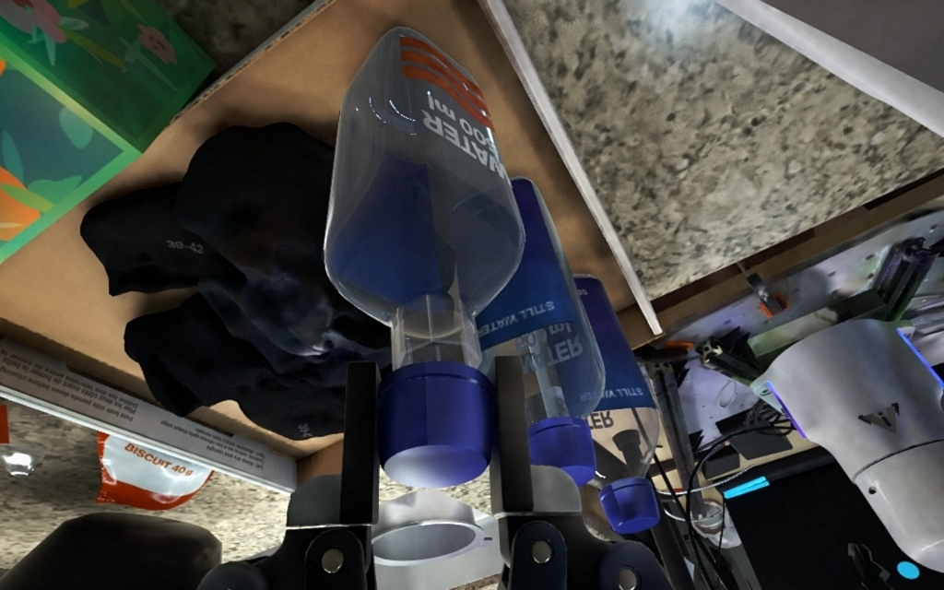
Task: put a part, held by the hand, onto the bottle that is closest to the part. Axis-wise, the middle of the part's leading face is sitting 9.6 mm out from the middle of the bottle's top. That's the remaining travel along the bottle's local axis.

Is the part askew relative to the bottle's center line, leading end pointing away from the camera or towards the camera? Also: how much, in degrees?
towards, 1°
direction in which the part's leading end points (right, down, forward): [-0.06, -0.74, 0.67]
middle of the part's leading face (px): [435, 391]
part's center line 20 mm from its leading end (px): [436, 461]
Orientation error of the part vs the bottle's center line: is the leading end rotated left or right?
right
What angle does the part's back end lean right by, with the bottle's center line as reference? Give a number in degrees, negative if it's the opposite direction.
-5
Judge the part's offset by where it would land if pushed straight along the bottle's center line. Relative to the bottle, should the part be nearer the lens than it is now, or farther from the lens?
Farther
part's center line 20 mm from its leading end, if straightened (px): [442, 460]
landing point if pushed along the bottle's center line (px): [431, 362]
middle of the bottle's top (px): [437, 366]
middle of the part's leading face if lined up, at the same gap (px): [441, 395]
